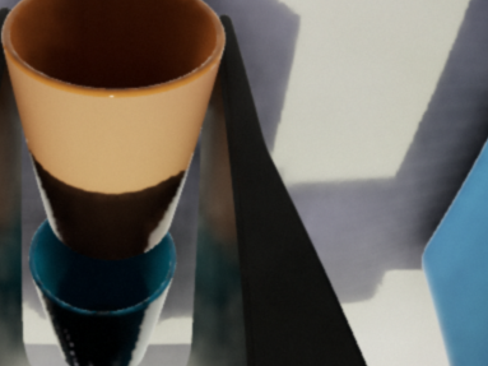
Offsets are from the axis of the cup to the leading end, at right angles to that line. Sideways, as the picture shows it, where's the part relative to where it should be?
Too far right
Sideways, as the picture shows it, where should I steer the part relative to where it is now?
Further left
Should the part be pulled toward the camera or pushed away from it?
pushed
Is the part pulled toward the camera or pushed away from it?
pulled
